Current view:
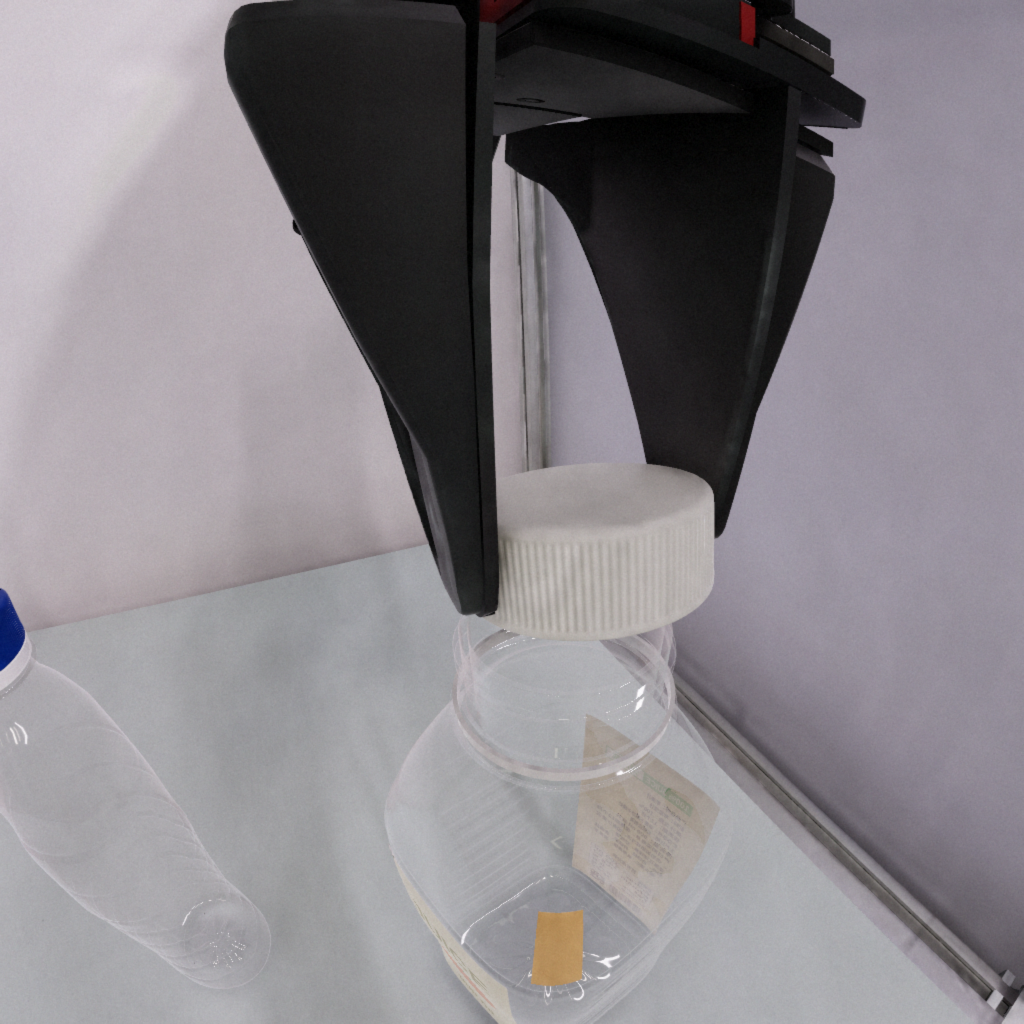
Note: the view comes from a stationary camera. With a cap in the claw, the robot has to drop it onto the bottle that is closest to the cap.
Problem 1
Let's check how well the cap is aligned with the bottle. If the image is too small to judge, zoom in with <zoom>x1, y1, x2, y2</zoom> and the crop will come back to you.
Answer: <zoom>330, 400, 750, 820</zoom>
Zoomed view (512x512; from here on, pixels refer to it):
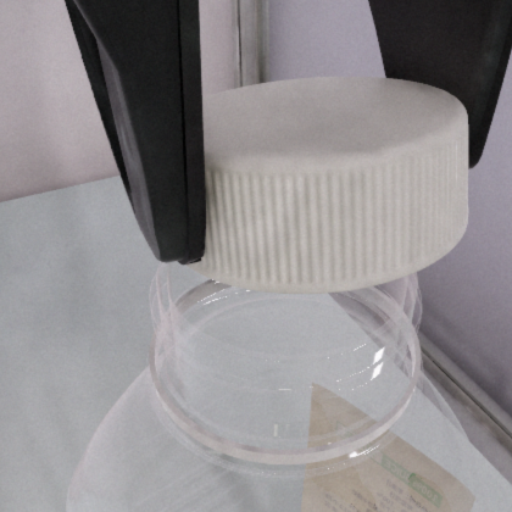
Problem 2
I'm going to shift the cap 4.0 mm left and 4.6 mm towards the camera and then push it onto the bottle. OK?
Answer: No. Tilt the cap's top 5° right and 8° towards the camera, pivoting on its bottom. Then make that move, and push it straight on.
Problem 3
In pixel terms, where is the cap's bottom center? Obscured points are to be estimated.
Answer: (317, 215)
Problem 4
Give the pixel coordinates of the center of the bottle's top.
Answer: (287, 267)
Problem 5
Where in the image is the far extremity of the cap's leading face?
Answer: (317, 164)
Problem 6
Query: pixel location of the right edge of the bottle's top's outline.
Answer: (418, 269)
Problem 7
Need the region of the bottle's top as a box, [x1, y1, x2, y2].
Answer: [156, 200, 419, 361]
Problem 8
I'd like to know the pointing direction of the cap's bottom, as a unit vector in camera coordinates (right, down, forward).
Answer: [0.11, 0.95, 0.28]
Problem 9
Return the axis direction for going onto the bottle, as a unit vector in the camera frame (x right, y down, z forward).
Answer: [0.04, 0.90, 0.42]
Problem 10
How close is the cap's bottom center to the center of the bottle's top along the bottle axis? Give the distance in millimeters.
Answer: 6.0 mm
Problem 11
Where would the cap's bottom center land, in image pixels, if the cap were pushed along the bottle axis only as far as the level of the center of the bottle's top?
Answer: (315, 249)
